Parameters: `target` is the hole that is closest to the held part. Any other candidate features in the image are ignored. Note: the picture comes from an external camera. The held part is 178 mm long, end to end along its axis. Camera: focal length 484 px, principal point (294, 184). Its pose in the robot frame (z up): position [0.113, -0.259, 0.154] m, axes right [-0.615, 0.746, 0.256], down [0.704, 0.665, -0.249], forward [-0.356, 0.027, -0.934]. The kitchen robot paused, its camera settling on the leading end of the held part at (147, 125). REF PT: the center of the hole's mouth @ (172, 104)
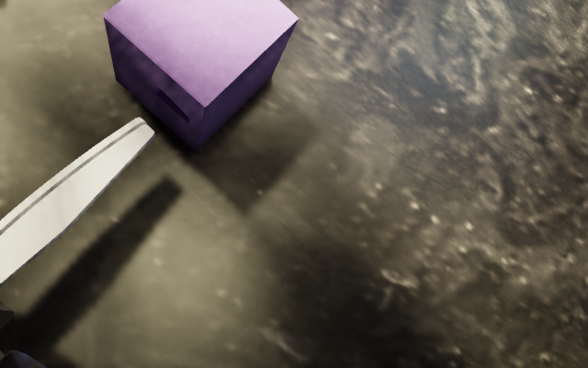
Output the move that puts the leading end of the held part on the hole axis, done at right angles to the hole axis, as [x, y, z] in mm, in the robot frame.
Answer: [0.0, 0.6, 0.3]
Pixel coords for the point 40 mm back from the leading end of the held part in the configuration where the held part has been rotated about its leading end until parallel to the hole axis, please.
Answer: (32, 230)
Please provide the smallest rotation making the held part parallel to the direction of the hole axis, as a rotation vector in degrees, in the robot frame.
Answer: [0, 3, 1]
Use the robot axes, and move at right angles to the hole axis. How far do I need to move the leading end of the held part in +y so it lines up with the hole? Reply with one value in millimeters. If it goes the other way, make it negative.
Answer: 0.6
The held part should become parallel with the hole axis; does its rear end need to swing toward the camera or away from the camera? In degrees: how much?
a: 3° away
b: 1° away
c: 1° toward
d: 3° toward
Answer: a
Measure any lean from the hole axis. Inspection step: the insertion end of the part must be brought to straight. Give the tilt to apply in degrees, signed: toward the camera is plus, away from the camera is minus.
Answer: 3°
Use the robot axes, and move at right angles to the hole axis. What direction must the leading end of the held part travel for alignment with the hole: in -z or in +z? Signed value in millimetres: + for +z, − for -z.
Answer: 0.3
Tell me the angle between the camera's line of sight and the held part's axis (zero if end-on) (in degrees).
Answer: 73°
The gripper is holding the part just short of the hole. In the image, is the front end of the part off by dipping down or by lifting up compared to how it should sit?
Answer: down
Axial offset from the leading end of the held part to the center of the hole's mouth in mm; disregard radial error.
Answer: 9.5 mm
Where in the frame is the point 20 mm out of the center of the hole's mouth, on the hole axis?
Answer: (121, 152)
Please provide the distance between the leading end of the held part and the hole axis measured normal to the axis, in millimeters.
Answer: 0.7 mm
